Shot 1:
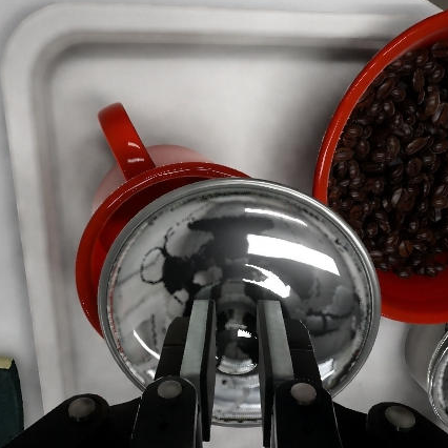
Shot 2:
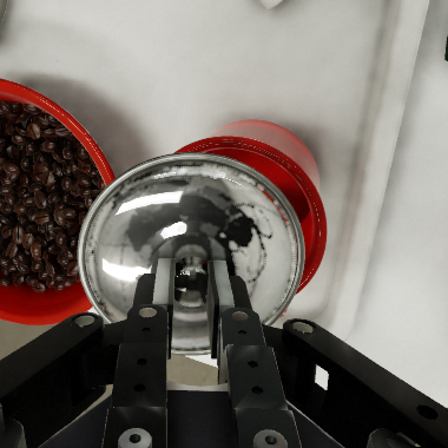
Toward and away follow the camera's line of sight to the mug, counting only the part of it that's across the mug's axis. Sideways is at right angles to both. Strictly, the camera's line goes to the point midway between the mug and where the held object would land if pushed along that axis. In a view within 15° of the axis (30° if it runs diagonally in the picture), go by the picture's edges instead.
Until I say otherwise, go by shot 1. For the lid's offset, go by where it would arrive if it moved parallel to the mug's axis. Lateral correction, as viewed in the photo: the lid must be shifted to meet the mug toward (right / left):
Left

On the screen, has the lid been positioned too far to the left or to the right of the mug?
It has been positioned too far to the right.

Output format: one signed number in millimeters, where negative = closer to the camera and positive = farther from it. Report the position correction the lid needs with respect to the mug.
-4

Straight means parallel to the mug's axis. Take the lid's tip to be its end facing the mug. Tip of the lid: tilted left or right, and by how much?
Right by 15°

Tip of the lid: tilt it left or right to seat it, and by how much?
Left by 15°

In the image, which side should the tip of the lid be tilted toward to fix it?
Left
